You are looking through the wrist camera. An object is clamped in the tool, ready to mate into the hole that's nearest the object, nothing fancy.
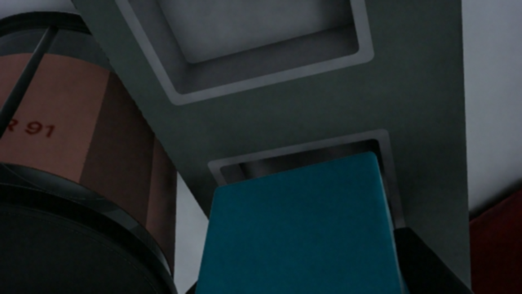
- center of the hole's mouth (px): [312, 205]
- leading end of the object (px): [311, 225]
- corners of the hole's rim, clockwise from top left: [214, 162], [378, 138], [399, 243], [264, 255]
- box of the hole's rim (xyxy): [214, 138, 399, 255]
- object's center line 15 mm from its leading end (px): [311, 273]
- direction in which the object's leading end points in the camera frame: [0.08, -0.63, 0.77]
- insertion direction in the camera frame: [0.10, -0.71, 0.69]
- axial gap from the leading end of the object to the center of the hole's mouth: 9 mm
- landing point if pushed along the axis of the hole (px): [312, 198]
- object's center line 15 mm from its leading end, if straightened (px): [310, 277]
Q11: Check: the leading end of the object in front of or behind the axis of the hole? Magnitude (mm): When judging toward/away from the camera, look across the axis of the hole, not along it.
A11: 3 mm in front
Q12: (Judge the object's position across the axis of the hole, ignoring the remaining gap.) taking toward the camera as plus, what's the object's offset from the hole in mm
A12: +3 mm
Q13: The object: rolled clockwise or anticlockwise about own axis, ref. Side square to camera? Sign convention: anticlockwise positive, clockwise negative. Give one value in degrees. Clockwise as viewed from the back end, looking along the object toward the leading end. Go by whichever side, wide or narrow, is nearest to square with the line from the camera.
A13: 15
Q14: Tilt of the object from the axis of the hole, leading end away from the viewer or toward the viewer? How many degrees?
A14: 6° away
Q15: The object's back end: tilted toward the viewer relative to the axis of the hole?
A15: yes
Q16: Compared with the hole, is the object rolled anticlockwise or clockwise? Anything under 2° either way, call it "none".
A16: none
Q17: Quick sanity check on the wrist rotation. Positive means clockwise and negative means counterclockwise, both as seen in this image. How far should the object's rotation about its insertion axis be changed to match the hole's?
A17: 2°
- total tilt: 7°
